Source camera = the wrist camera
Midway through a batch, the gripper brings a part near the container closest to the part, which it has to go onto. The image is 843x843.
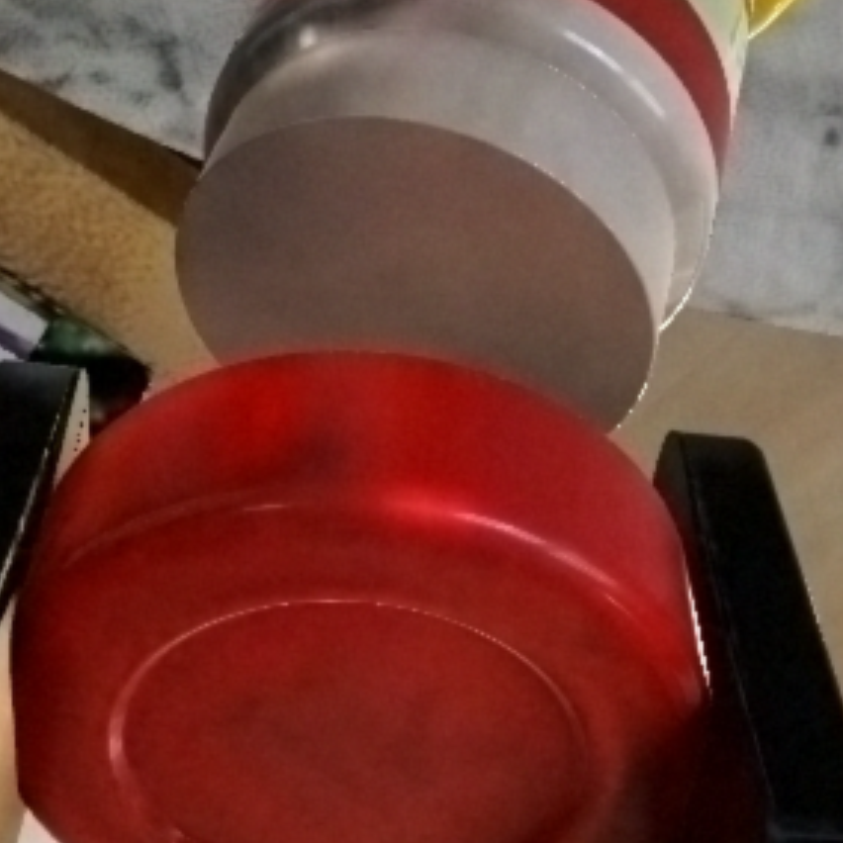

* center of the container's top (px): [405, 316]
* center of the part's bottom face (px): [359, 601]
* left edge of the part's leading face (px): [38, 534]
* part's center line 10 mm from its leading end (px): [351, 721]
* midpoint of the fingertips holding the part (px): [363, 483]
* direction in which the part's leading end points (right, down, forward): [0.05, -0.61, 0.79]
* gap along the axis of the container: 27.4 mm
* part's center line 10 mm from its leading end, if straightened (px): [317, 729]
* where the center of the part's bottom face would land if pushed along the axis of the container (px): [452, 321]
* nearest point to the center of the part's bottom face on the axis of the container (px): [306, 591]
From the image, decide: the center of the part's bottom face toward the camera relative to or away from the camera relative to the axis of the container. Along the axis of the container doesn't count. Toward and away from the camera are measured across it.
toward
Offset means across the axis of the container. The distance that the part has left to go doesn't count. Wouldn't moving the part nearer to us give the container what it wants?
No
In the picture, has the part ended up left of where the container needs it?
No
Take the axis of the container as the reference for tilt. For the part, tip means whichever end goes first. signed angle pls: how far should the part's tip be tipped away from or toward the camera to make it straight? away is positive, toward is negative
-11°
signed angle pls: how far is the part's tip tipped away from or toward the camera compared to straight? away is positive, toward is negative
+11°
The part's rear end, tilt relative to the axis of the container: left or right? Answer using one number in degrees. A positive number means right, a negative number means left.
10
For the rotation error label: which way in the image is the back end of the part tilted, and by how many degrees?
Right, 10°
